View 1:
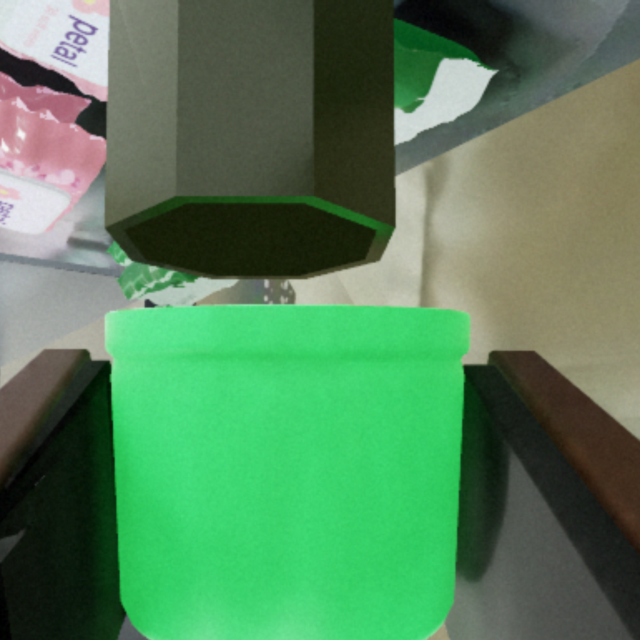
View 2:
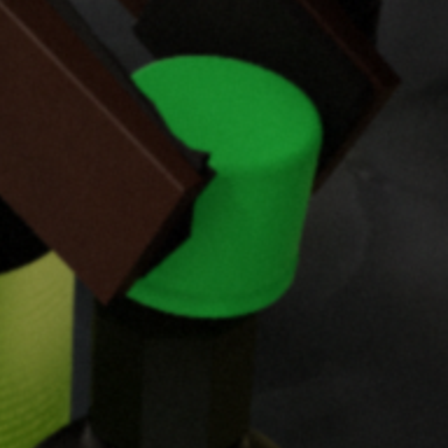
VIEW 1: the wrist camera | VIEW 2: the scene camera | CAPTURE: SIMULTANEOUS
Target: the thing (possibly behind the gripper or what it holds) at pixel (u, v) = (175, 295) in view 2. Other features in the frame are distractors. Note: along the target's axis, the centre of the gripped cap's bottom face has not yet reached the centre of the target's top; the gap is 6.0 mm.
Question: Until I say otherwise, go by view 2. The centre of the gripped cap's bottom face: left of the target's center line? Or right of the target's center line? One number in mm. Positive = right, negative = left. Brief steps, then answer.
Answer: Leading end at [189, 252], target at [175, 295]
Gap along the axis ≈ 6.0 mm
Pushed straight on, it lands at [187, 287]
Its miss has a component of 11.7 px right
Scale that way ≈ 6.94 px/mm
Offset = 11.7 / 6.94 = 1.7 mm
Final answer: 1.7
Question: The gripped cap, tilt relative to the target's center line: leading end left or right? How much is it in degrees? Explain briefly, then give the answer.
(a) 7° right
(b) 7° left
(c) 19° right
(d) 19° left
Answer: Leading end at [189, 252]
20 mm back along its center line: [214, 138]
If it were straight, that would be at [198, 129]
The difference has a component of 16.5 px right
At about 7.28 px/mm, that's 16.5 / 7.28 = 2.3 mm
Its back end leans asin(2.3 / 20) = 7° that way, so its leading end points left
Final answer: b
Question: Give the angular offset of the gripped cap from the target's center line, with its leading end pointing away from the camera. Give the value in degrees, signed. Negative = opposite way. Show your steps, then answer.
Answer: If it were straight, the gripped cap would be seen about 59° from end-on
It's seen about 54° from end-on
Its back end leans 59 - 54 = 5° towards the camera, so its leading end points away from the camera
Final answer: 5
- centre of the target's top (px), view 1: [253, 246]
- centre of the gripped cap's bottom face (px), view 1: [287, 314]
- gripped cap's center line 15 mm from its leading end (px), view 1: [287, 488]
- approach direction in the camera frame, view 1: [0.00, -1.00, 0.07]
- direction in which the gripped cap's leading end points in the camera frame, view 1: [0.00, -1.00, -0.08]
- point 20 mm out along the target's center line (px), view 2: [183, 174]
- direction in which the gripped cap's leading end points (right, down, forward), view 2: [-0.07, 0.77, 0.64]
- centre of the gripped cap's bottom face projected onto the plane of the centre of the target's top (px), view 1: [287, 246]
